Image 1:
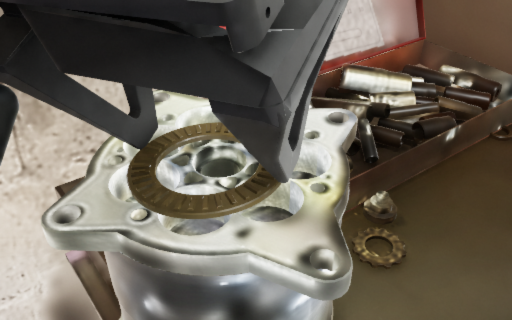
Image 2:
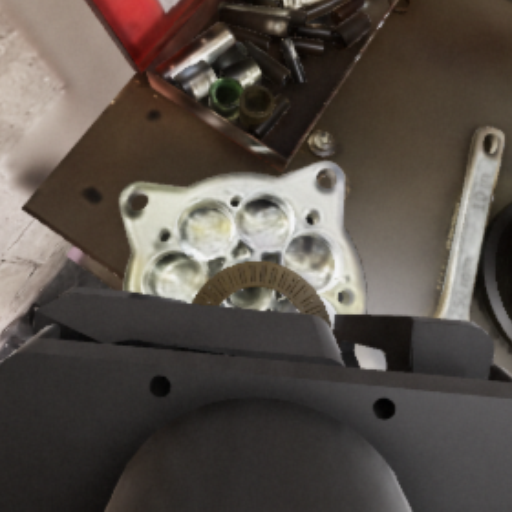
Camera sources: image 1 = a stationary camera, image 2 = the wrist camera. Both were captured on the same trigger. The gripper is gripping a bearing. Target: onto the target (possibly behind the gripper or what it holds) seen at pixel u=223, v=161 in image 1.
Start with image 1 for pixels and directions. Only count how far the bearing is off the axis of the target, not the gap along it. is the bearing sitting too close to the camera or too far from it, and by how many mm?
too close to the camera, 19.5 mm
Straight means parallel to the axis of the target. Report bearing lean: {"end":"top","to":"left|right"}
{"end":"top","to":"left"}
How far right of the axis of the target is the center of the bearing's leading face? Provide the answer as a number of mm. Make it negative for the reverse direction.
-7.1
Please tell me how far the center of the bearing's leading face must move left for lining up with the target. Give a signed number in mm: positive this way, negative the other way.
-7.1
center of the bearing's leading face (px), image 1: (207, 166)
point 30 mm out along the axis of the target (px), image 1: (221, 103)
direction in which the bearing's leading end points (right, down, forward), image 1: [0.06, 0.83, 0.56]
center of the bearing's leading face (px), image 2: (257, 336)
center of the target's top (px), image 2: (250, 288)
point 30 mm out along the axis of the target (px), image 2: (254, 288)
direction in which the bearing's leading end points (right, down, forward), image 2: [0.04, 0.27, 0.96]
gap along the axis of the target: 11.6 mm
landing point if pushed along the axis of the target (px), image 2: (255, 334)
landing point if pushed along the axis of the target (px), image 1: (209, 188)
